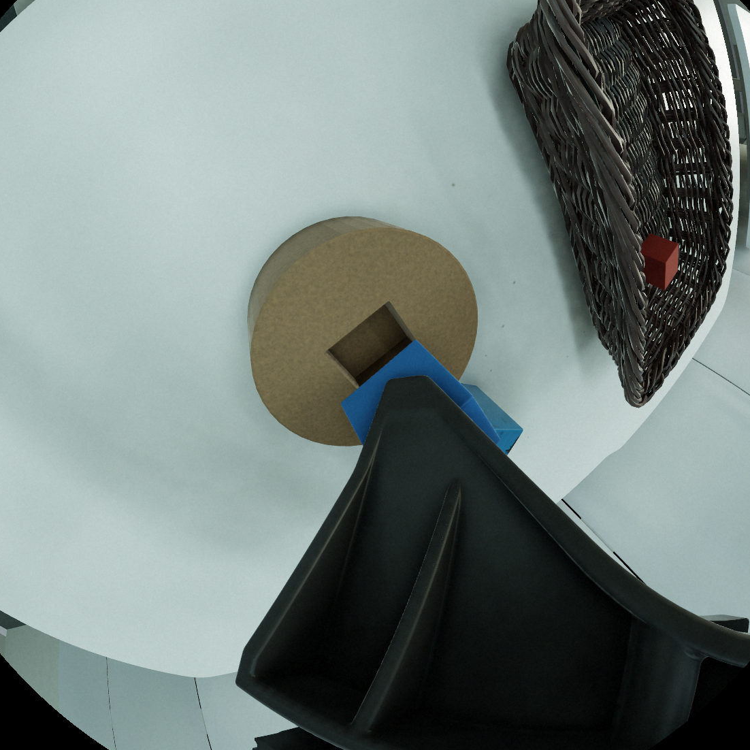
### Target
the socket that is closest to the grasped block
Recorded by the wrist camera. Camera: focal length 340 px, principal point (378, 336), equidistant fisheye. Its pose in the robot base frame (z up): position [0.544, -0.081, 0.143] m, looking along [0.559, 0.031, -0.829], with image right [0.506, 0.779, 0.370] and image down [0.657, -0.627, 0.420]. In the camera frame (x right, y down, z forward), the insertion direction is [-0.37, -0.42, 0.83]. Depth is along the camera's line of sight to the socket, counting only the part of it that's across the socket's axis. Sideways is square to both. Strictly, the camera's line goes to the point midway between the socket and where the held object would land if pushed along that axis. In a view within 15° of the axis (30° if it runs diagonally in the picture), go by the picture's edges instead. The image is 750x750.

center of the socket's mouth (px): (377, 353)
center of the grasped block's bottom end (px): (400, 394)
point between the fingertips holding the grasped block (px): (430, 404)
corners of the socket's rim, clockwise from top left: (323, 353), (389, 300), (425, 353), (367, 399)
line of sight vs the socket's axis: 36.2°
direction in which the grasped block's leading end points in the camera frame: [-0.41, -0.47, 0.78]
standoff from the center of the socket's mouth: 27 mm
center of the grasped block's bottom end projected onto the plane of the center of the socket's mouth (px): (370, 356)
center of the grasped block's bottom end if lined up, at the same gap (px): (407, 391)

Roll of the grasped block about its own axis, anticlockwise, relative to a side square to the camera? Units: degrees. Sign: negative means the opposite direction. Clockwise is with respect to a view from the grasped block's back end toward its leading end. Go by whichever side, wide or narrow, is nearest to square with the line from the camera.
4.8

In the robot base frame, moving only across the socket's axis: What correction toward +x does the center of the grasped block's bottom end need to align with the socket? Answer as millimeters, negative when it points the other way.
1

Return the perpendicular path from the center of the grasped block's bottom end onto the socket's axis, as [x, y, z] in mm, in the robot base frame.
[1.0, 2.6, 0.0]

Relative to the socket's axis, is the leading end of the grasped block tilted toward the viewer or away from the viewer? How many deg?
toward, 4.7°

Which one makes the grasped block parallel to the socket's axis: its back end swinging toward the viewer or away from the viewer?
toward

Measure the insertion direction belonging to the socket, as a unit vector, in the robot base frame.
[0.00, 0.00, -1.00]

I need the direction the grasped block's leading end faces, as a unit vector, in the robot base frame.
[-0.08, 0.00, -1.00]

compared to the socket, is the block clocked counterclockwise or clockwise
counterclockwise

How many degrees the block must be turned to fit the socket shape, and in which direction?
2.5° clockwise
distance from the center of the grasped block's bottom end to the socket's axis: 3 mm
